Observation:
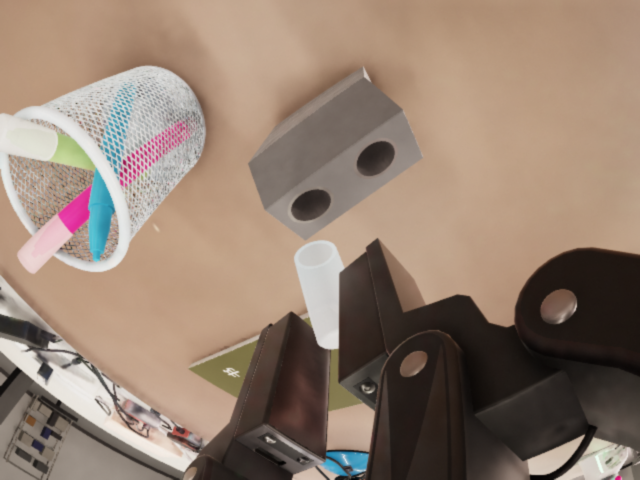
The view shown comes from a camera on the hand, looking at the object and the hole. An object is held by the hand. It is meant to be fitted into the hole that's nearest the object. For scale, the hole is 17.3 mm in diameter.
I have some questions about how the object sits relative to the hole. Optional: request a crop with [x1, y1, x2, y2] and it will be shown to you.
[230, 150, 420, 340]
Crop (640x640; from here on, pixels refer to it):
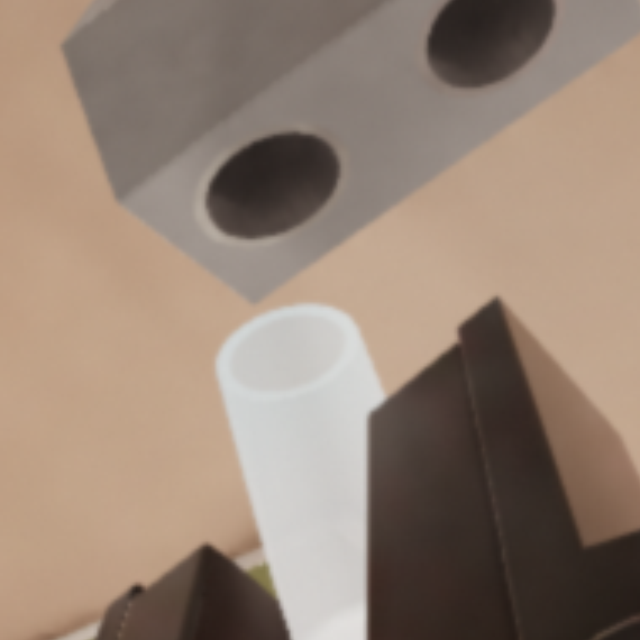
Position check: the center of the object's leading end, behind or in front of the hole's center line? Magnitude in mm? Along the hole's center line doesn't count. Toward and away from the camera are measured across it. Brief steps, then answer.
Leading end at (288, 354), hole at (273, 187)
Gap along the axis ≈ 26.4 mm
Pushed straight in, it lands at (210, 185)
Its miss has a component of 29.7 px toward the viewer
Scale that way ≈ 5.61 px/mm
Offset = 29.7 / 5.61 = 5.3 mm
=> In front, 5.3 mm
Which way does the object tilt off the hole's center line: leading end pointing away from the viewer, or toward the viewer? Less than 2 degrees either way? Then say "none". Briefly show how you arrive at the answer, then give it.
If it were straight, the object would be seen about 56° from end-on
It's seen about 53° from end-on
Its back end leans 56 - 53 = 3° toward the viewer, so its leading end points away from the viewer
=> Away
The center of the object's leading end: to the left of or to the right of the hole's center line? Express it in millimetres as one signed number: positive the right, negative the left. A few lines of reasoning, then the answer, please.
Leading end at (288, 354), hole at (273, 187)
Gap along the axis ≈ 26.4 mm
Pushed straight in, it lands at (210, 185)
Its miss has a component of 55.8 px to the left
Scale that way ≈ 8.34 px/mm
Offset = 55.8 / 8.34 = 6.7 mm
=> -6.7
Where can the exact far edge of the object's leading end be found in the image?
(308, 392)
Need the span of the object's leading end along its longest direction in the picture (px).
148 px
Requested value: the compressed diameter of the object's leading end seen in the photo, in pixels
88 px
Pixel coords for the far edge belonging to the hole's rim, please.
(292, 229)
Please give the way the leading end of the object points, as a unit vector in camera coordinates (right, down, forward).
[-0.26, -0.73, 0.63]
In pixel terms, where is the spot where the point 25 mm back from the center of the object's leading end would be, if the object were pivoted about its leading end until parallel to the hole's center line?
(383, 559)
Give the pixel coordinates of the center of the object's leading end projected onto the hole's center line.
(357, 351)
